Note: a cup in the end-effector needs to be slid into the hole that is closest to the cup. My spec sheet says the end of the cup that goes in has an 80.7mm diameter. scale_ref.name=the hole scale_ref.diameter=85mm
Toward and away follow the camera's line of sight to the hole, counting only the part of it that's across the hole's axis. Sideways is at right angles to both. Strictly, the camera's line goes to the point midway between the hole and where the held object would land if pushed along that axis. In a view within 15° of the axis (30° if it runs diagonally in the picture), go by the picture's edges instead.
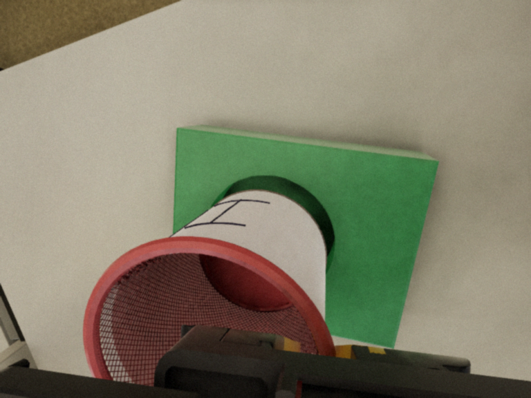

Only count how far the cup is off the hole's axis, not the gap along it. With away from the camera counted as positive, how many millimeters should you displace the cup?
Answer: -4 mm
